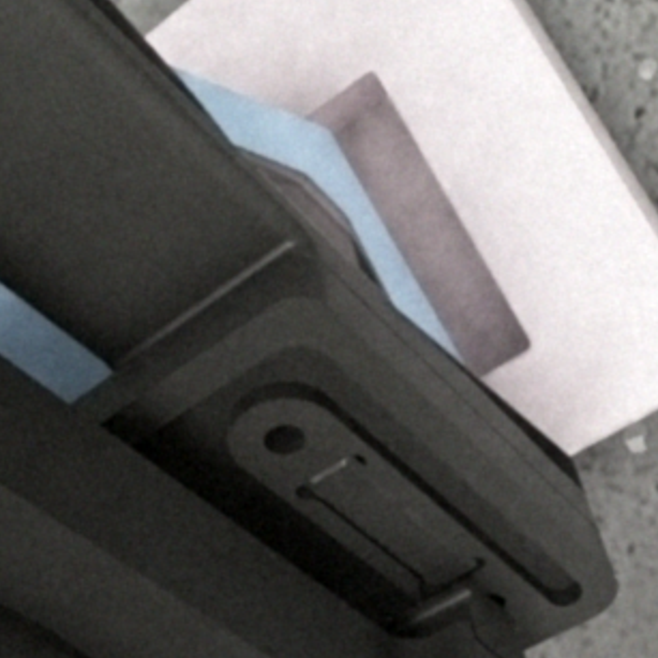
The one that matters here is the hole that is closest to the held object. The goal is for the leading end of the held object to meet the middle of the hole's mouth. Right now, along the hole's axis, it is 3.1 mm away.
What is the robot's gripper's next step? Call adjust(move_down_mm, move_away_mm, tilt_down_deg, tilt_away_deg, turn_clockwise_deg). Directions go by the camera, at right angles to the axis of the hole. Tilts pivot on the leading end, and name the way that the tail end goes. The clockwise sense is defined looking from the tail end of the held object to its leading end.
adjust(-10.3, -5.9, -1, 0, 1)
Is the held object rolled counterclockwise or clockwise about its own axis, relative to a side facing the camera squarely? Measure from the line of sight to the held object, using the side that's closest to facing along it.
Counterclockwise
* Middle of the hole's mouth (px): [322, 287]
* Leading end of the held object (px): [282, 342]
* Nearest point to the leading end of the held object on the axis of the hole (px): [315, 287]
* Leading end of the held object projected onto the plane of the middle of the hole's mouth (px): [289, 342]
